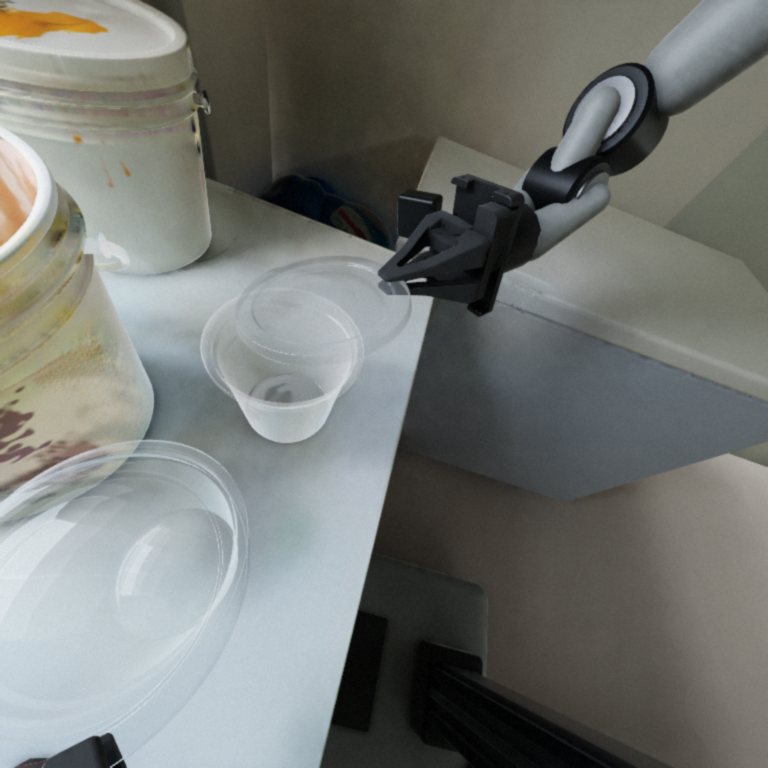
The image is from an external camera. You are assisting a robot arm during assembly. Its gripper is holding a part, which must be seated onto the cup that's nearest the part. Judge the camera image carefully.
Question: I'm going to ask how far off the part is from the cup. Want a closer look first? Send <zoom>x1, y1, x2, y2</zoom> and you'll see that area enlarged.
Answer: <zoom>80, 50, 520, 490</zoom>
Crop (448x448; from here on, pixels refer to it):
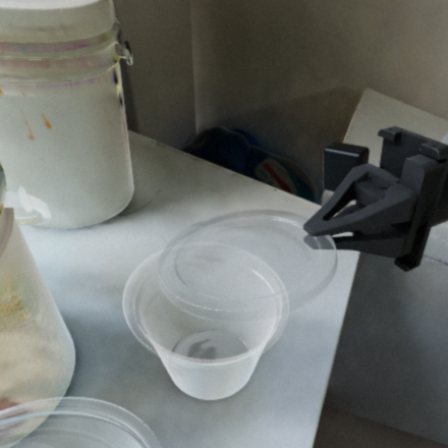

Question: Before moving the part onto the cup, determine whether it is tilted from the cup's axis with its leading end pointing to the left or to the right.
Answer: Right

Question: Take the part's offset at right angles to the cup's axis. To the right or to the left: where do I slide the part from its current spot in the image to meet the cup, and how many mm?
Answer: To the left, 25.9 mm

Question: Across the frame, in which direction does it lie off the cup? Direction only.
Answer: right

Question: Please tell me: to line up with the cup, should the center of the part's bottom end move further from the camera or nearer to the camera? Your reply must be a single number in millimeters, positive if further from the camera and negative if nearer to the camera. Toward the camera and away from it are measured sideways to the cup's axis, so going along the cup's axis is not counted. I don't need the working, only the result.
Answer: -12.7

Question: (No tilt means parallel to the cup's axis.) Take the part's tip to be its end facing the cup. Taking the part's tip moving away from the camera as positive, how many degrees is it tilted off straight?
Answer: -10°

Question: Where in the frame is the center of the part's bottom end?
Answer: (250, 259)

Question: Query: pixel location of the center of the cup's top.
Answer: (212, 296)

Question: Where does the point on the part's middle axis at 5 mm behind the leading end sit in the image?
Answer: (249, 253)

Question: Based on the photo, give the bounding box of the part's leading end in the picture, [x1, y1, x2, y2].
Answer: [159, 216, 337, 322]

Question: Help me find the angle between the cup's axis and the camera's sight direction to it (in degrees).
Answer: 39

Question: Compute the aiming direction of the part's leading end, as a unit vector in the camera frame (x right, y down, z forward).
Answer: [0.01, 0.66, 0.75]

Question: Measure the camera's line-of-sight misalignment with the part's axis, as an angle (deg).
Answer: 56

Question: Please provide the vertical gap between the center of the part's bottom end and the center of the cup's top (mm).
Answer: 29.6

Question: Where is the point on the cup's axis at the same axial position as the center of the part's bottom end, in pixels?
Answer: (211, 268)

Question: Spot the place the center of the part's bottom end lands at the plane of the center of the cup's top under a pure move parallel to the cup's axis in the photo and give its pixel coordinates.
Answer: (247, 286)
